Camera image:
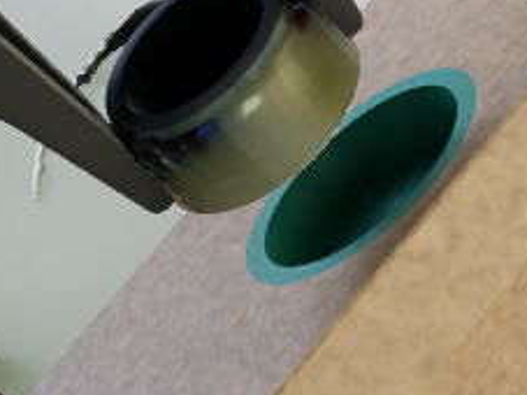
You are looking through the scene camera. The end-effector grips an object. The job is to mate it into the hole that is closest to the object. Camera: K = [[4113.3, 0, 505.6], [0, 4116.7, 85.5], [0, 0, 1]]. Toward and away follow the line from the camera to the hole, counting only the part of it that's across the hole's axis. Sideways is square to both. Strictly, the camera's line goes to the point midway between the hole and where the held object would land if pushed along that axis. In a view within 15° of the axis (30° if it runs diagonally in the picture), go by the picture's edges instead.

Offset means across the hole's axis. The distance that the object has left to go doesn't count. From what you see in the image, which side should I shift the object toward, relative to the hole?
The right
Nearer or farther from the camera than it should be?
nearer
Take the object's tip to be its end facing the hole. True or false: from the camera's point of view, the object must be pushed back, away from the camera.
True
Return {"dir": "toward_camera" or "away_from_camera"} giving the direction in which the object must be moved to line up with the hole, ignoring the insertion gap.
{"dir": "away_from_camera"}
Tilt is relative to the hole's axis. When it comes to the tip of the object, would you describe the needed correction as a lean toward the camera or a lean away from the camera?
Toward
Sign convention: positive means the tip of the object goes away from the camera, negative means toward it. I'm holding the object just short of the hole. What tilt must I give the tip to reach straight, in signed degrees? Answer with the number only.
-9.4
